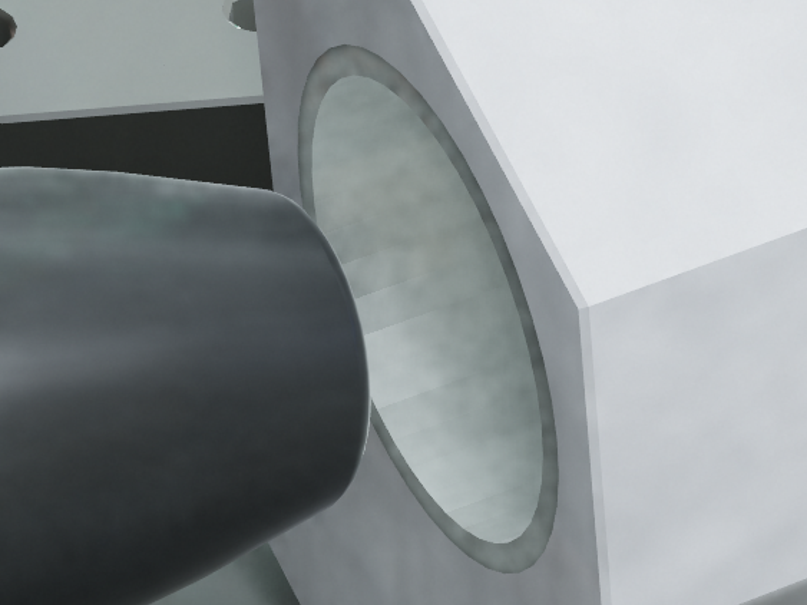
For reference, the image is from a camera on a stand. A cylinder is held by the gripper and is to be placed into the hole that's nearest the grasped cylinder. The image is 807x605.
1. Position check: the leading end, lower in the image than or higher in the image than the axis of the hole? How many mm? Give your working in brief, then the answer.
Leading end at (307, 346), hole at (424, 310)
Gap along the axis ≈ 10.1 mm
Pushed straight in, it lands at (422, 305)
Its miss has a component of 5.4 px up in the image
Scale that way ≈ 12.79 px/mm
Offset = 5.4 / 12.79 = 0.4 mm
Answer: Higher, 0.4 mm
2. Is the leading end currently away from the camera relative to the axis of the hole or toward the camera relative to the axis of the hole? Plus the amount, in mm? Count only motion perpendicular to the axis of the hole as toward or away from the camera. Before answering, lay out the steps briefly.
Leading end at (307, 346), hole at (424, 310)
Gap along the axis ≈ 10.1 mm
Pushed straight in, it lands at (422, 305)
Its miss has a component of 0.0 px away from the camera
Scale that way ≈ 4.4 px/mm
Offset = 0.0 / 4.4 = 0.0 mm
Answer: 0.0 mm
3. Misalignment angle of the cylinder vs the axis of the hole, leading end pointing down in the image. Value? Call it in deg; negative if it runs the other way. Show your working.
Leading end at (307, 346)
20 mm back along its center line: (72, 394)
If it were straight, that would be at (74, 430)
The difference has a component of 34.6 px up in the image
At about 13.1 px/mm, that's 34.6 / 13.1 = 2.6 mm
Its rear end leans asin(2.6 / 20) = 7° that way, so its leading end points down in the image
Answer: +7
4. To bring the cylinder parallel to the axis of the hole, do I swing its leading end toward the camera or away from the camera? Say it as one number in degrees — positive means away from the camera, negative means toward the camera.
-5
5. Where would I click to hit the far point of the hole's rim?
(346, 338)
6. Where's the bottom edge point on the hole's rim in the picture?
(508, 543)
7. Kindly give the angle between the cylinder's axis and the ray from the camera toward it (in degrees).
66°
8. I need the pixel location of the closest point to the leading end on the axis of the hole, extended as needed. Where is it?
(309, 351)
